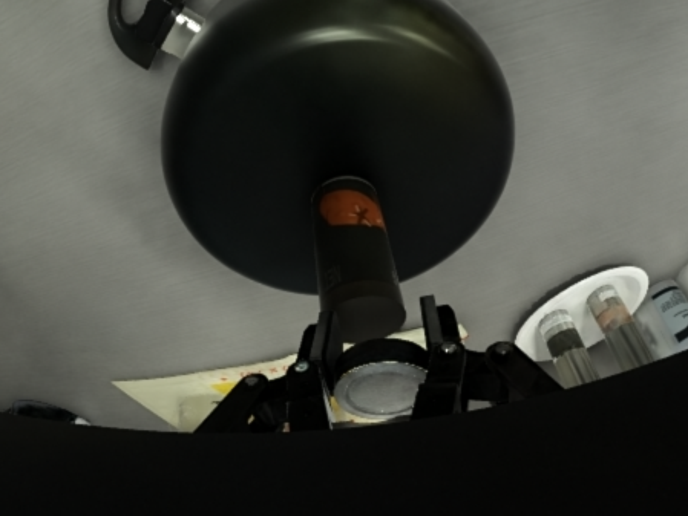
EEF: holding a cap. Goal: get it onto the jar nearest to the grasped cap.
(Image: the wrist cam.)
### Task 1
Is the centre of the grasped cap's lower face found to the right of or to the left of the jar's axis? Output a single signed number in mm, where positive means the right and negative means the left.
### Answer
4.5
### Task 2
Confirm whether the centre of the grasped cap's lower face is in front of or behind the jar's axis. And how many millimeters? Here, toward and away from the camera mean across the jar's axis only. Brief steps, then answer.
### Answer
Leading end at [383, 369], jar at [364, 322]
Gap along the axis ≈ 32.1 mm
Pushed straight on, it lands at [371, 308]
Its miss has a component of 12.6 px toward the viewer
Scale that way ≈ 1.21 px/mm
Offset = 12.6 / 1.21 = 10.4 mm
=> 10.4 mm in front
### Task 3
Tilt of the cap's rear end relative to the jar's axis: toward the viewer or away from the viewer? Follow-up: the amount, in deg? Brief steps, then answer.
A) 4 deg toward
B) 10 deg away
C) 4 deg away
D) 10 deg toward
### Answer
Leading end at [383, 369]
10 mm back along its center line: [384, 388]
If it were straight, that would be at [387, 390]
The difference has a component of 1.7 px toward the viewer
At about 1.03 px/mm, that's 1.7 / 1.03 = 1.7 mm
Its rear end leans asin(1.7 / 10) = 10° that way, so its leading end points away from the viewer
=> D
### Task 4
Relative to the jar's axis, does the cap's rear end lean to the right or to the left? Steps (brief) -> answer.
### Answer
Leading end at [383, 369]
10 mm back along its center line: [384, 388]
If it were straight, that would be at [387, 390]
The difference has a component of 2.7 px to the left
At about 2.53 px/mm, that's 2.7 / 2.53 = 1.1 mm
Its rear end leans asin(1.1 / 10) = 6° that way, so its leading end points to the right
=> Left
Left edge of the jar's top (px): [321, 329]
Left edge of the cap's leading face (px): [334, 373]
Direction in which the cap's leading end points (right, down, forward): [0.01, -0.46, 0.89]
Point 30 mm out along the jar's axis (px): [374, 377]
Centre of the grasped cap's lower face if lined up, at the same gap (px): [375, 381]
